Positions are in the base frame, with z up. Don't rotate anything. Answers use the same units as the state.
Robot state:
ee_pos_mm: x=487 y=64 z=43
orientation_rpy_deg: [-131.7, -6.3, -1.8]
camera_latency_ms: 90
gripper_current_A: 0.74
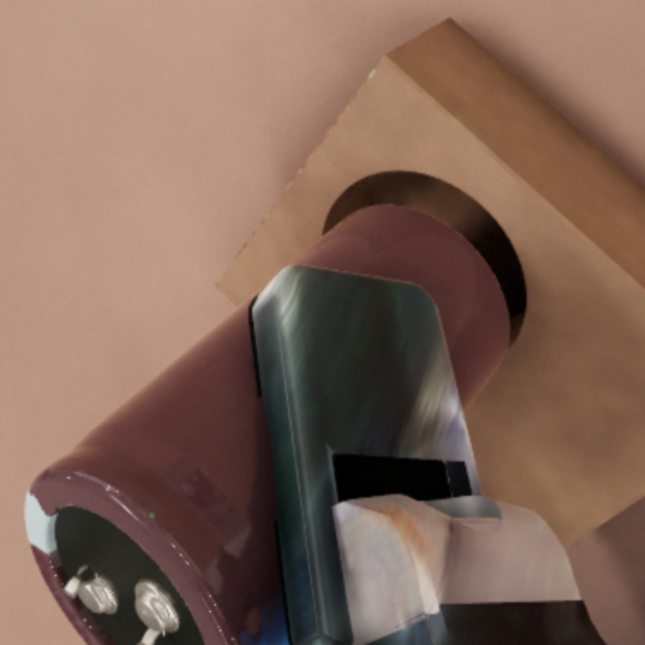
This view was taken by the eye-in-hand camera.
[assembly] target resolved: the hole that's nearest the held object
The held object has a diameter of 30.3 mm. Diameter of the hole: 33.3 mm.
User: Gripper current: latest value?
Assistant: 0.74 A
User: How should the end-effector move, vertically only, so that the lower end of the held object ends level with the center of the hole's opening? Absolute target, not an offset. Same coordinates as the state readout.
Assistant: x=487 y=64 z=39
